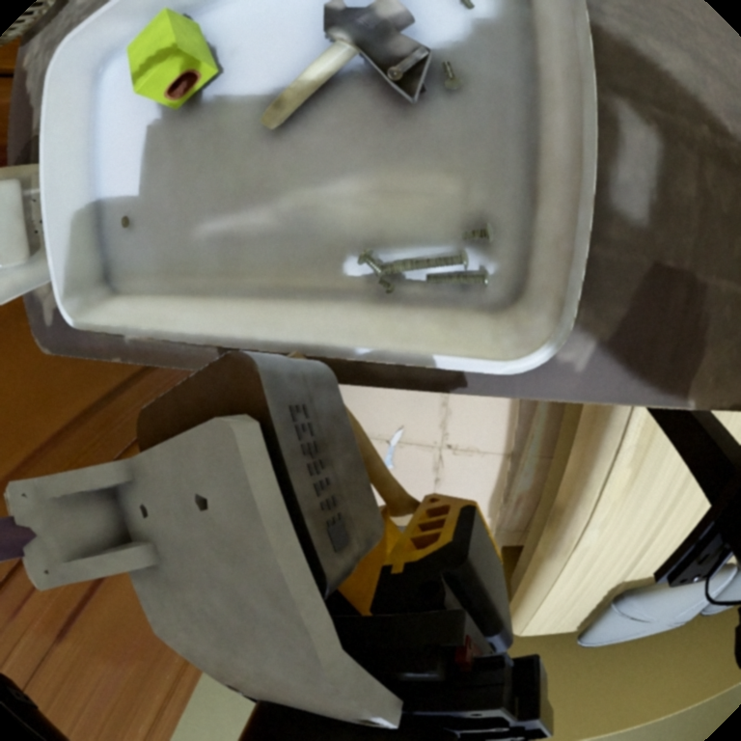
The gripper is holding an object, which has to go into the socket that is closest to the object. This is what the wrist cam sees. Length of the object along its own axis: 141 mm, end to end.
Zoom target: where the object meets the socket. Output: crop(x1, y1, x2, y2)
crop(0, 40, 440, 480)
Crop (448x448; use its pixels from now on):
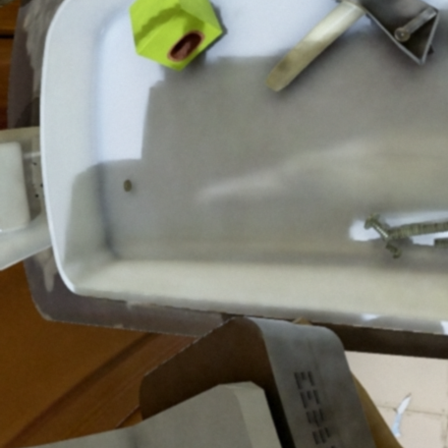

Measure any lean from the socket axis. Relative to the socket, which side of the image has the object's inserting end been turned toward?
Left

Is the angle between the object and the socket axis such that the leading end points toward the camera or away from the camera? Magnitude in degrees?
15° toward

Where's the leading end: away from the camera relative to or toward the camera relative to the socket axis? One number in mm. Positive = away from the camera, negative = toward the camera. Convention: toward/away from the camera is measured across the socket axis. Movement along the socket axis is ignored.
3.6
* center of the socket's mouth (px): (185, 46)
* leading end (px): (295, 321)
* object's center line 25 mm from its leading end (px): (337, 379)
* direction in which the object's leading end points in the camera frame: [-0.49, -0.78, -0.39]

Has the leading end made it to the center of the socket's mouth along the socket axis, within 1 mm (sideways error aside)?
no
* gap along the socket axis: 124.5 mm
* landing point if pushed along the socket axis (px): (187, 51)
